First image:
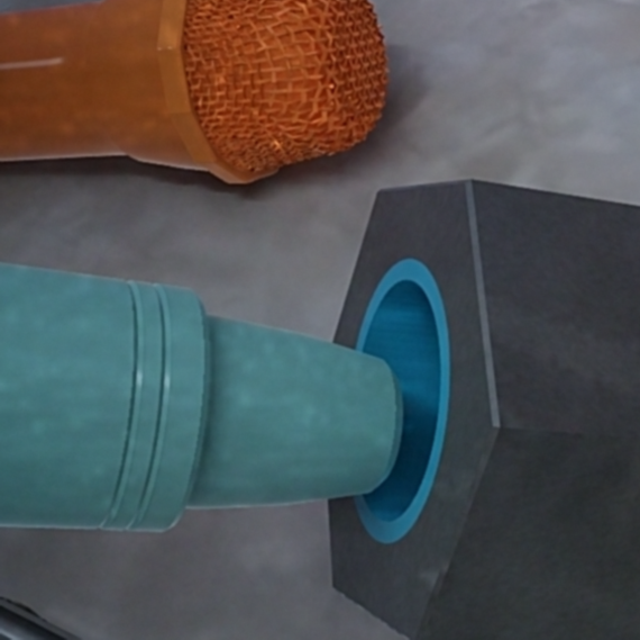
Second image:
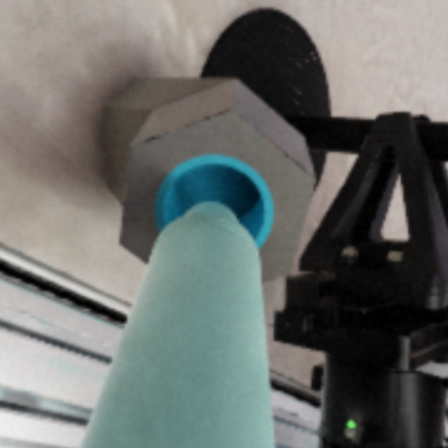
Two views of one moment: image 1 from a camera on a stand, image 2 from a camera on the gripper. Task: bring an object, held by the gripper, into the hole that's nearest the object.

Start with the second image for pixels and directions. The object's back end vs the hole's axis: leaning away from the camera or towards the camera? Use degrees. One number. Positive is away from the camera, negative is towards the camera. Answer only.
-1
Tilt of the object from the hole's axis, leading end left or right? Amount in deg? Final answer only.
0°
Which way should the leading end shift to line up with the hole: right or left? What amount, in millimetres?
Right, 0.4 mm
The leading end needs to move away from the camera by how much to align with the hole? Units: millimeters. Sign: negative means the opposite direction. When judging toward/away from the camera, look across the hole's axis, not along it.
-3.8
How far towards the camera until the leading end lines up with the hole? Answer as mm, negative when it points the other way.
3.8
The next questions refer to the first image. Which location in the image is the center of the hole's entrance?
(394, 399)
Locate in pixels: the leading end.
(382, 426)
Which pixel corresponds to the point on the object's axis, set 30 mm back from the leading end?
(145, 405)
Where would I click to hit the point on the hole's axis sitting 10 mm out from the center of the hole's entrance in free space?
(320, 393)
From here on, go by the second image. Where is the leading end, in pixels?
(210, 226)
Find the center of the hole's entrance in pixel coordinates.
(213, 213)
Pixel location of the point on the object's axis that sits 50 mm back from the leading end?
(199, 302)
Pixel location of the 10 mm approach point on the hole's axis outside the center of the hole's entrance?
(211, 225)
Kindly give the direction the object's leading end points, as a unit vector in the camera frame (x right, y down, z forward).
[0.08, -0.44, 0.89]
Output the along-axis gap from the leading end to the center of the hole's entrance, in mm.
1.8 mm
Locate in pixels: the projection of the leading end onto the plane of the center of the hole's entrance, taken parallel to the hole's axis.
(210, 224)
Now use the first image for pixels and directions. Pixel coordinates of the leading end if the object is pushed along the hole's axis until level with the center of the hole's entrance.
(395, 427)
